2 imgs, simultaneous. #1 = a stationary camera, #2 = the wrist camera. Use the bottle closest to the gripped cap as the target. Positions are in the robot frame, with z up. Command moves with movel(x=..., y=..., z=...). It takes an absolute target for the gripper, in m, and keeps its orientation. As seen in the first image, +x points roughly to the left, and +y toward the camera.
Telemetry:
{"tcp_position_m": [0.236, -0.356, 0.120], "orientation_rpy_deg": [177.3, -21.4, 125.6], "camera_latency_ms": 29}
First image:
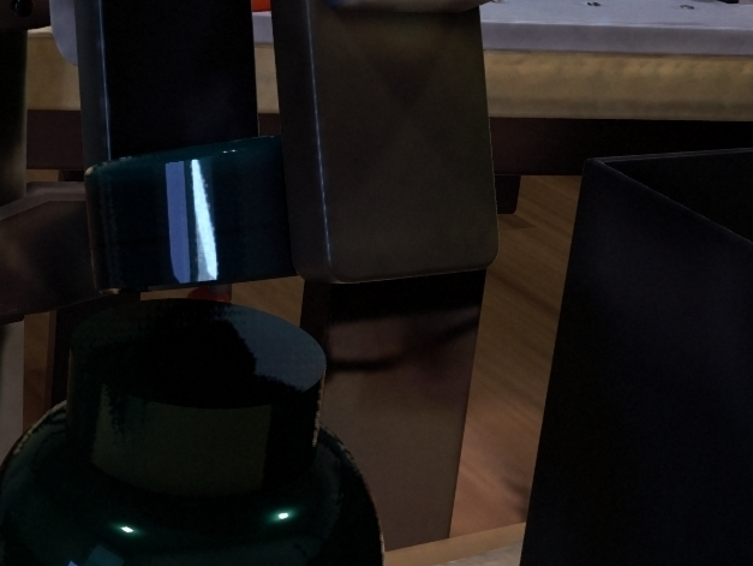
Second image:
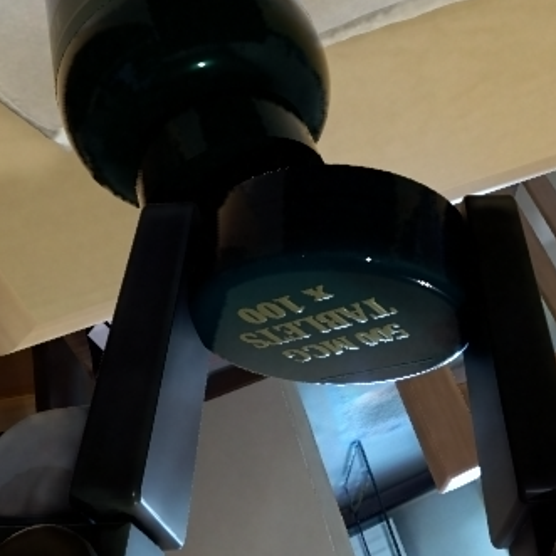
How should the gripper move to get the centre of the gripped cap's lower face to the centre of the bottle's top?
movel(x=0.244, y=-0.364, z=0.106)
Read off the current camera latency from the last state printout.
29 ms
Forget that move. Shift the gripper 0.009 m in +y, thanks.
movel(x=0.236, y=-0.347, z=0.120)
